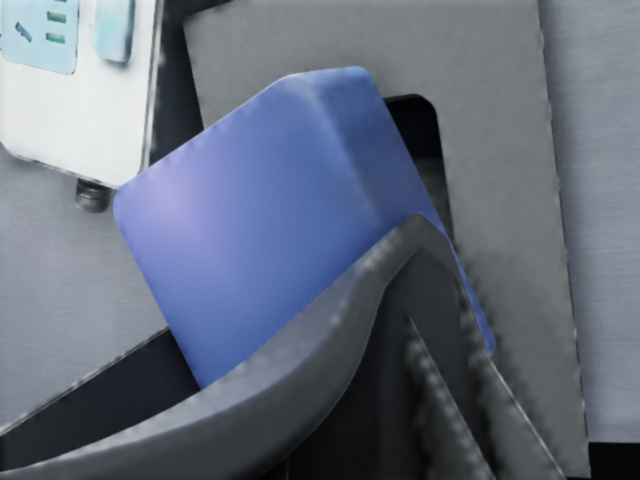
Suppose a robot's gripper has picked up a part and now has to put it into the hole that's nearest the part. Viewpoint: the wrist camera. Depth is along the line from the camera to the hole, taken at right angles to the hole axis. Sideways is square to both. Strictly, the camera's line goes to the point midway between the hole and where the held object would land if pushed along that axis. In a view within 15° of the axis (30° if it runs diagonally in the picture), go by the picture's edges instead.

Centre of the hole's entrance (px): [351, 238]
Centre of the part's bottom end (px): [337, 247]
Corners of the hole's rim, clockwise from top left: [241, 128], [433, 87], [471, 357], [286, 359]
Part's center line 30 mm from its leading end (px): [277, 288]
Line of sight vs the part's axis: 31°
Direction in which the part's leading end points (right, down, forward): [0.45, -0.28, 0.85]
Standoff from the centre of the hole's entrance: 23.3 mm
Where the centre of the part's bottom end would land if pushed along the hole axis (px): [366, 229]
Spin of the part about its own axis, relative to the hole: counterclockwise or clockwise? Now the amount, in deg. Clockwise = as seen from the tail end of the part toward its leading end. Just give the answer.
Counterclockwise, 16°
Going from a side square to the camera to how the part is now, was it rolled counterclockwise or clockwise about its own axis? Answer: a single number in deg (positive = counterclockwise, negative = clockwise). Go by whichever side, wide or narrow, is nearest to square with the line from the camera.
-10
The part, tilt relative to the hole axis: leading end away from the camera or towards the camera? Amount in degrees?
Towards, 6°
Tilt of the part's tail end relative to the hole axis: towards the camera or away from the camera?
Away
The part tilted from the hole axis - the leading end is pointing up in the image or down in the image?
Up
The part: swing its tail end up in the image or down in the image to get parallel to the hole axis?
Up
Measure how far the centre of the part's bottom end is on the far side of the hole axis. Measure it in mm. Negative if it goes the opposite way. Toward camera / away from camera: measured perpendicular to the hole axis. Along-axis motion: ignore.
-5.5
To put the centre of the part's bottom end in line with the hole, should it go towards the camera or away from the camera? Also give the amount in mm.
Away, 5.5 mm
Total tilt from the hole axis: 6°
